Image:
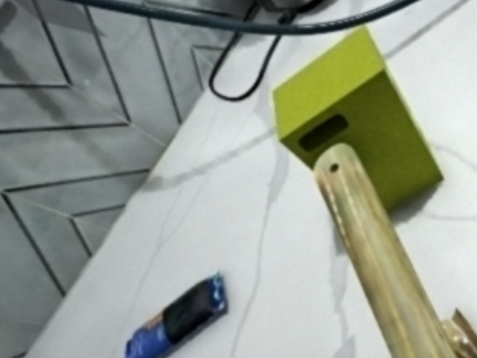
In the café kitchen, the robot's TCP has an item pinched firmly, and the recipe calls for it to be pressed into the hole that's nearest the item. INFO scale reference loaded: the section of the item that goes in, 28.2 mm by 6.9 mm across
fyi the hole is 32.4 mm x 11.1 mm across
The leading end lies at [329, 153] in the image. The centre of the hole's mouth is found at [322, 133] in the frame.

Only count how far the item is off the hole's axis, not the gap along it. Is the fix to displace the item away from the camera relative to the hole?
No

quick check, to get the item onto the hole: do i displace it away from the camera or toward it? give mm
toward the camera, 5 mm

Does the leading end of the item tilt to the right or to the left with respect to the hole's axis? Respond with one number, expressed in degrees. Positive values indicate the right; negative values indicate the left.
-8

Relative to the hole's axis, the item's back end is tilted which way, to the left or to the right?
right

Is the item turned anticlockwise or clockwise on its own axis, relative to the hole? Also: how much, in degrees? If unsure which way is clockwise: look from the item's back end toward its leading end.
anticlockwise, 1°

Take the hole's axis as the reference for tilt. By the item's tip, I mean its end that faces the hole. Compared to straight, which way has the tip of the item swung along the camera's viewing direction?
Away from the camera

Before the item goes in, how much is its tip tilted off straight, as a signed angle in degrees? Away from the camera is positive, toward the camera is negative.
+3°

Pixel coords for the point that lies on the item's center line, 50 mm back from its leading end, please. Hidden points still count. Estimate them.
[356, 210]

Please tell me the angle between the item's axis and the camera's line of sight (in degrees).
36°

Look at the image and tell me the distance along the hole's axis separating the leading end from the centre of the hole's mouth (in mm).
12 mm

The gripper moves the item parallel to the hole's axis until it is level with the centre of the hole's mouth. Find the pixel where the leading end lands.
[325, 139]

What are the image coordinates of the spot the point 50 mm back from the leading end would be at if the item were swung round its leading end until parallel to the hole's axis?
[343, 216]
